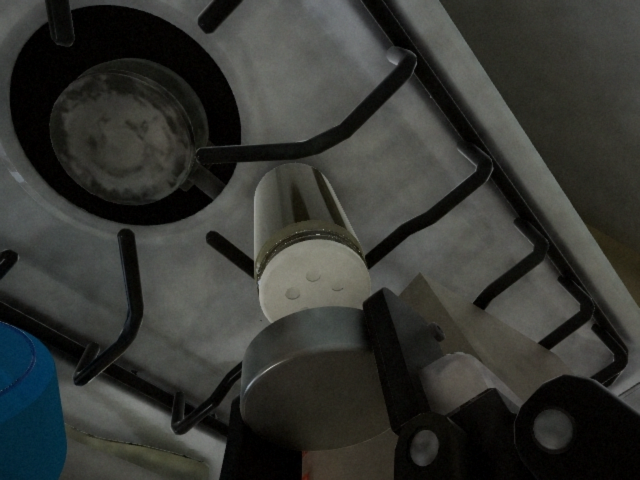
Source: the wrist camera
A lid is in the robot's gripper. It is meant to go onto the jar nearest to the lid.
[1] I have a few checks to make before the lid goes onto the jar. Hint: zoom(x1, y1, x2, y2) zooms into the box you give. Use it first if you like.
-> zoom(190, 150, 510, 470)
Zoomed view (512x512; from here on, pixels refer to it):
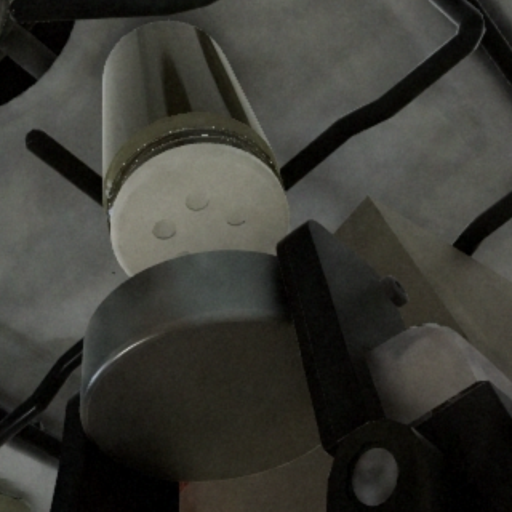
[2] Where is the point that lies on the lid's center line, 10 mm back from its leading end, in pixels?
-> (221, 392)
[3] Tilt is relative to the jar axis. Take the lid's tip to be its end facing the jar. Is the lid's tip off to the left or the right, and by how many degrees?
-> The right, 3.2°
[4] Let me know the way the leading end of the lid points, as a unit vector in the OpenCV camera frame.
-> [-0.11, -0.57, 0.81]
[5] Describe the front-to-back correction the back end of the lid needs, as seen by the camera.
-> Leaning toward the camera
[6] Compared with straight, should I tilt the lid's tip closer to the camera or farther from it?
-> Farther from the camera.
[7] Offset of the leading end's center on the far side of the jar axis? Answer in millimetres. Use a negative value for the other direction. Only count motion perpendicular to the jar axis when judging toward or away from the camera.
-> 0.2
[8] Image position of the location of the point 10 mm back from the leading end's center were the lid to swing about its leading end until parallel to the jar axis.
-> (223, 386)
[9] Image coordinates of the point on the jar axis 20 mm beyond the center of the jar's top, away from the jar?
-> (216, 292)
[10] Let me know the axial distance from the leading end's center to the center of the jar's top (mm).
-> 31.8 mm
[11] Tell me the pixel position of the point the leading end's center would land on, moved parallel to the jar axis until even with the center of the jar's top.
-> (191, 235)
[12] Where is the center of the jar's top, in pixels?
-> (202, 232)
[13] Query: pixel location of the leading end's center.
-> (214, 341)
